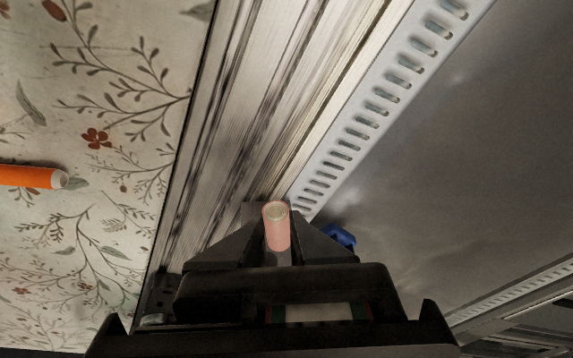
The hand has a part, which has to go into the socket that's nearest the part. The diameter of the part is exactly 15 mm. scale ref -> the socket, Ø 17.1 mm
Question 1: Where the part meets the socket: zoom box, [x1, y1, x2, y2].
[200, 180, 330, 310]
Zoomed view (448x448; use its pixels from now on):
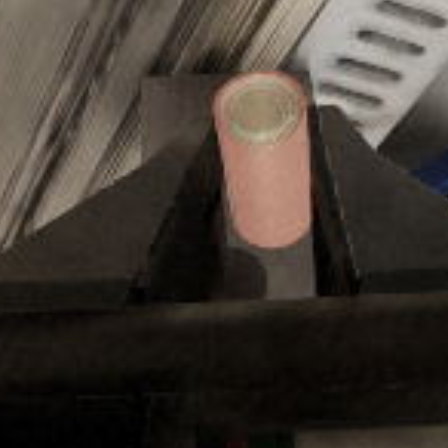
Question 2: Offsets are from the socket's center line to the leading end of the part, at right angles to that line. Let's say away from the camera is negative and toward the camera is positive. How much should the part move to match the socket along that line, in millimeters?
-1 mm
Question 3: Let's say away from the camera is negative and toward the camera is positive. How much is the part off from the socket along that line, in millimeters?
+1 mm
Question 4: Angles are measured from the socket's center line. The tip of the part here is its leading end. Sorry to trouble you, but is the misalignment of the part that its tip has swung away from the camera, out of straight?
Yes
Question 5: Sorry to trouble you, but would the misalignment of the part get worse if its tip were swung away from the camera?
Yes
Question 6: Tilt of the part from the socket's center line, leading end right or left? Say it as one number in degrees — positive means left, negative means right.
-7
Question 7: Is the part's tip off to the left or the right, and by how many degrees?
The right, 7°
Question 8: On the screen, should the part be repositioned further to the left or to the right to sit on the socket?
It should be repositioned further to the left.
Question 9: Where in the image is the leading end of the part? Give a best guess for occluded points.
(272, 210)
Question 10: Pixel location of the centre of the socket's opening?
(226, 282)
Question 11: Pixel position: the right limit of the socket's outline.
(268, 286)
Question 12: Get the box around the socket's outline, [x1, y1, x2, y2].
[185, 246, 268, 321]
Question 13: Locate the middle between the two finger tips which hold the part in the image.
(267, 140)
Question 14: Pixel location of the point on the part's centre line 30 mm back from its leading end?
(262, 123)
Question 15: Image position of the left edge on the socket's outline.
(185, 278)
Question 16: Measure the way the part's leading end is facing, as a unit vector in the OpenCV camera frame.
[0.04, 0.63, 0.78]
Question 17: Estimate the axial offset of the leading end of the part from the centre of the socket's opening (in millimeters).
30 mm
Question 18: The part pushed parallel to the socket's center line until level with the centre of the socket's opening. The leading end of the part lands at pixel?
(262, 292)
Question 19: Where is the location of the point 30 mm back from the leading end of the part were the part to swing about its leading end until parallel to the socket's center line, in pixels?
(285, 107)
